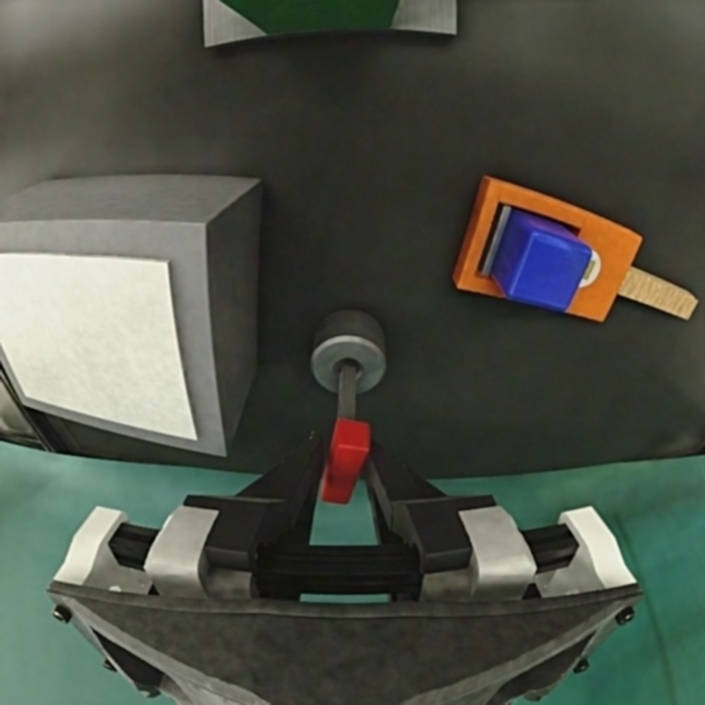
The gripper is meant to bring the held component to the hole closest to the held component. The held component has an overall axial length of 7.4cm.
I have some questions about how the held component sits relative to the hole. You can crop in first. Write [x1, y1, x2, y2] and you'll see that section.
[310, 330, 410, 430]
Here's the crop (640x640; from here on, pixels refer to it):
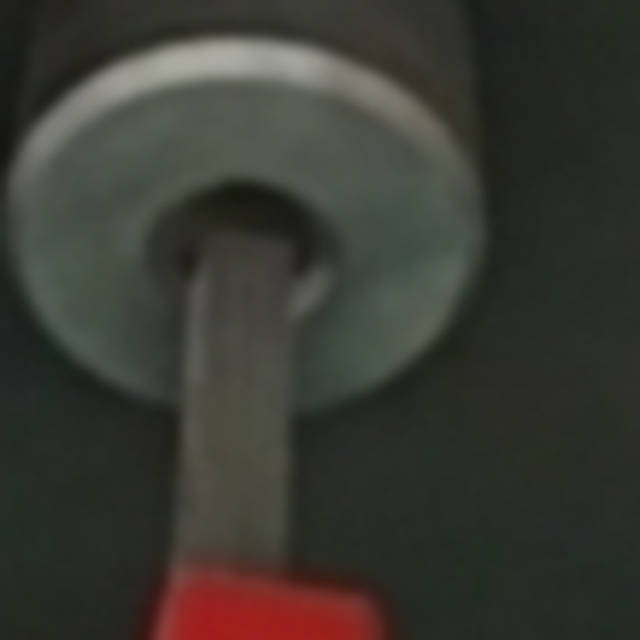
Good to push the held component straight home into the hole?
Yes. It's lined up and straight, so push it straight in.
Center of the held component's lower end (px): (243, 263)
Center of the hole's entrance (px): (241, 255)
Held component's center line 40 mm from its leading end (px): (227, 594)
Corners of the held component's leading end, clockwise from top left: (207, 222), (296, 237), (278, 304), (192, 289)
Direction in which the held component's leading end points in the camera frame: [0.02, -0.60, 0.80]
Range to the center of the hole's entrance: 20.9 cm
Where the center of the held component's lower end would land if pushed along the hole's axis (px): (244, 256)
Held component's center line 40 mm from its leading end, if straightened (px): (226, 599)
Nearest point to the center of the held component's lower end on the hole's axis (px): (241, 262)
